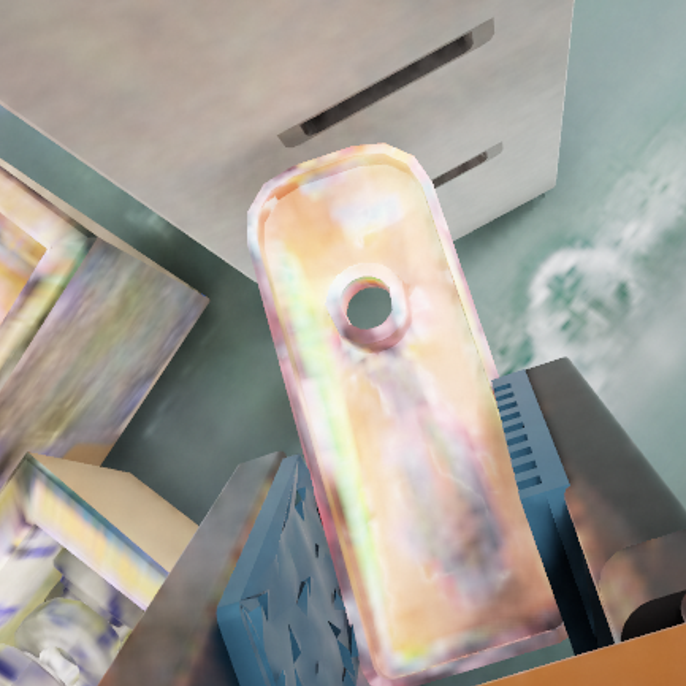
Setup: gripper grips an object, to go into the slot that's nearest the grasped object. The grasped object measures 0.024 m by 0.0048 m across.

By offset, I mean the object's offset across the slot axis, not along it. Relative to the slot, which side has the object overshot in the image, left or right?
Left
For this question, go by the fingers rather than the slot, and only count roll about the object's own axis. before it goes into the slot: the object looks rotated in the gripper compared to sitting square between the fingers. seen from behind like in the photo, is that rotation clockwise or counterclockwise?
clockwise
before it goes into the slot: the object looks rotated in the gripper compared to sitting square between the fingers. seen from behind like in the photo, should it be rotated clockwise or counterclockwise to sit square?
counterclockwise
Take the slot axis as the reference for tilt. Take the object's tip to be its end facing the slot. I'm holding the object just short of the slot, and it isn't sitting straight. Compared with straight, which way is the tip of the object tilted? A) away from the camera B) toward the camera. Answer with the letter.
A
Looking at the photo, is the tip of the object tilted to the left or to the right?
To the right.
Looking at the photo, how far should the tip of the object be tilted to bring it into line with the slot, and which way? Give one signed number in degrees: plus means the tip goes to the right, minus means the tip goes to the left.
-9.6°
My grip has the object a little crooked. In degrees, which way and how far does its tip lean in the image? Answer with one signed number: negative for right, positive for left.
-9.6°
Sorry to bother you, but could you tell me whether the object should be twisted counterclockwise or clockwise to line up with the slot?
Counterclockwise
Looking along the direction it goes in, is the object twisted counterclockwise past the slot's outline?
No.
